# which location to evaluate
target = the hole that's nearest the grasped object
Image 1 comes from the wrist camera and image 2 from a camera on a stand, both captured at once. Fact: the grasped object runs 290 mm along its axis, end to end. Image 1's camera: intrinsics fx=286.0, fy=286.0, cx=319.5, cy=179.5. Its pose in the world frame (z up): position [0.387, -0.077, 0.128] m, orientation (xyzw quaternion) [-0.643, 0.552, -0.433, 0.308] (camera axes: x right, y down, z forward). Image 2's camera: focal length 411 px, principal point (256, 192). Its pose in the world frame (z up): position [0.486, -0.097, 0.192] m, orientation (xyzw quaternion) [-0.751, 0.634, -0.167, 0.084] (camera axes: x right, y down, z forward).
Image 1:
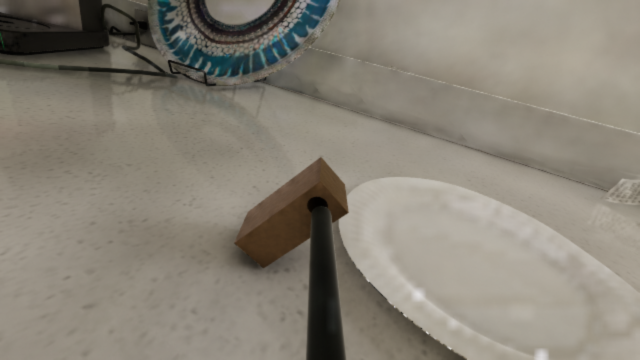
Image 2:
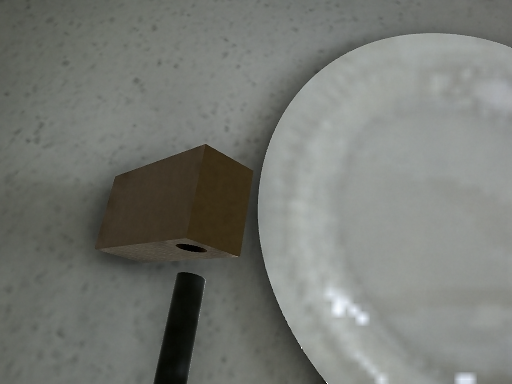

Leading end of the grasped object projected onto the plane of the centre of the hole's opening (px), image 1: (321, 204)
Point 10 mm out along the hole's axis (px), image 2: (185, 277)
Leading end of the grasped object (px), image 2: (191, 276)
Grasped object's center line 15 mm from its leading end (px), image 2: (181, 321)
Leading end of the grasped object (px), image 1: (321, 214)
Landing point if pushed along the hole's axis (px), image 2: (196, 248)
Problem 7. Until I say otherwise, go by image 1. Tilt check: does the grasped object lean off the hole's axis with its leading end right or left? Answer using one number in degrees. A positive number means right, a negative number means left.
-1
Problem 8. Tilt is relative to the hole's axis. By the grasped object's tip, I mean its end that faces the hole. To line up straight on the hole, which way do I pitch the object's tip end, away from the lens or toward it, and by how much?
Toward the lens, 7°
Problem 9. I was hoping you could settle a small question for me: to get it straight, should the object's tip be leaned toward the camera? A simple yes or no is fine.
Yes
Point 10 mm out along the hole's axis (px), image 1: (317, 216)
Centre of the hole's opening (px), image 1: (317, 205)
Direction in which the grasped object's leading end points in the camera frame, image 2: [0.13, -0.88, 0.46]
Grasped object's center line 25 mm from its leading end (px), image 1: (321, 242)
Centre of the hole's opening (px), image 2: (191, 248)
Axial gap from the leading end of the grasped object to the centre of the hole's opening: 9.5 mm
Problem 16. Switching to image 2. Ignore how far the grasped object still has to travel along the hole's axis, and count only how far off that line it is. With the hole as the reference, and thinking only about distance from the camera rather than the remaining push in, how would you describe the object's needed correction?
Further from the camera
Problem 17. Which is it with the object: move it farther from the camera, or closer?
Move it farther from the camera, 1.2 mm.
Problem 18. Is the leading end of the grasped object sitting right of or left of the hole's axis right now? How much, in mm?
1.8 mm right
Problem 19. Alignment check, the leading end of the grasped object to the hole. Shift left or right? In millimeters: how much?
1.8 mm left
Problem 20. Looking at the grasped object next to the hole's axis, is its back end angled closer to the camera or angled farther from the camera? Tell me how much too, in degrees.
7 degrees closer
